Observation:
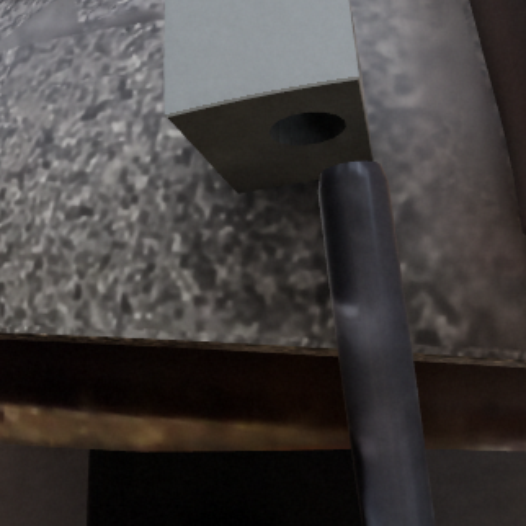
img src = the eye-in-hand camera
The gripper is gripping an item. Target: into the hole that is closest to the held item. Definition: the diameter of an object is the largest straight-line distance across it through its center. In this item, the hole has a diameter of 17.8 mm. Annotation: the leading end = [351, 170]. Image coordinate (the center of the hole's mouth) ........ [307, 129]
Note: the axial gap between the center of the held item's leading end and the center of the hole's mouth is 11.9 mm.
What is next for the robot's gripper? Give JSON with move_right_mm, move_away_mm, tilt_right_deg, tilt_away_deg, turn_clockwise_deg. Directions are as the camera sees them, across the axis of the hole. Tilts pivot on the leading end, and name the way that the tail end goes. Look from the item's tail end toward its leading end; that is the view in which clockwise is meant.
{"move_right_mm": -8.8, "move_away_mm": 0.7, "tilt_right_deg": 0, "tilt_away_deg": -4, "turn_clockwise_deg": 0}

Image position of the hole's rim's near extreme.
[304, 112]

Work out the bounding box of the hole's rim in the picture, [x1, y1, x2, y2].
[268, 112, 346, 145]

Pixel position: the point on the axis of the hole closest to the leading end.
[312, 176]

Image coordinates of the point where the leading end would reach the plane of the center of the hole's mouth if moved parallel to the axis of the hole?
[345, 123]

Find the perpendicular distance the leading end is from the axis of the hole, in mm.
8.8
